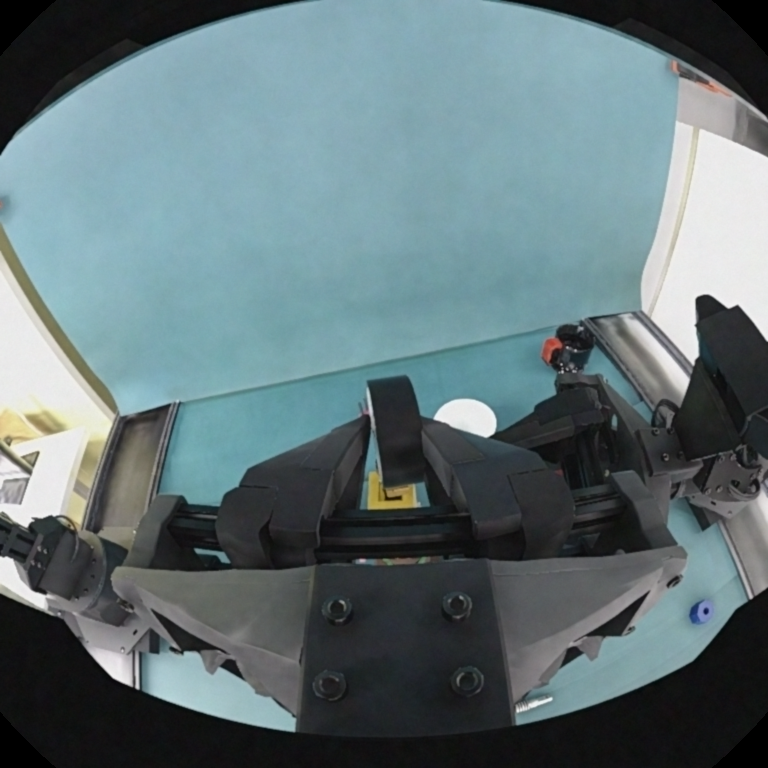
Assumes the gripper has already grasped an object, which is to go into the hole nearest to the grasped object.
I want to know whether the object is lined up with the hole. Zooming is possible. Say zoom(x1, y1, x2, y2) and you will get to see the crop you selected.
zoom(360, 430, 460, 530)
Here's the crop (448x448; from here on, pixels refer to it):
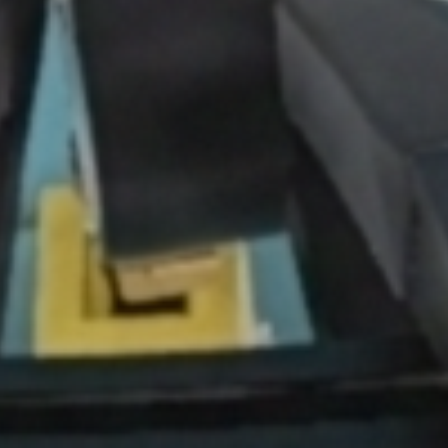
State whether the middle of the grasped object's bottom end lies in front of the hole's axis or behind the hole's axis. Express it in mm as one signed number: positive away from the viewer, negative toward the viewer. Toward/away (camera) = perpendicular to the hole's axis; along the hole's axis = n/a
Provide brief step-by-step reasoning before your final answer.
Bottom at (163, 261), hole at (137, 270)
Gap along the axis ≈ 5.3 mm
Pushed straight in, it lands at (167, 279)
Its miss has a component of 15.8 px toward the viewer
Scale that way ≈ 6.86 px/mm
Offset = 15.8 / 6.86 = 2.3 mm
Answer: -2.3
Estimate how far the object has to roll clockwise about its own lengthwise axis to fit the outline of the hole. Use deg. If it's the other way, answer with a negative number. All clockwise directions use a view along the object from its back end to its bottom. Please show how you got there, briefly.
Across its bottom, its midline runs from (120, 269) to (206, 254)
Matched to the hole, that would run from (119, 262) to (207, 261)
So it's rolled about 11° anticlockwise
Answer: 11
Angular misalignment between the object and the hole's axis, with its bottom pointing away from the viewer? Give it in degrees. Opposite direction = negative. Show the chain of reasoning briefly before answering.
If it were straight, the object would be seen about 26° from end-on
It's seen about 30° from end-on
Its back end leans 30 - 26 = 4° away from the viewer, so its bottom points toward the viewer
Answer: -4
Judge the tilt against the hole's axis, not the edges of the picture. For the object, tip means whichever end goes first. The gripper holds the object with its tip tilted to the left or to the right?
The tip is tilted to the left.
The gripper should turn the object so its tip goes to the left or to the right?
So the tip goes to the right.
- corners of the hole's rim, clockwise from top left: (89, 227), (187, 223), (188, 313), (86, 317)
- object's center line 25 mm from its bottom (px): (158, 151)
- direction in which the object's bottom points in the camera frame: [0.05, 0.74, 0.67]
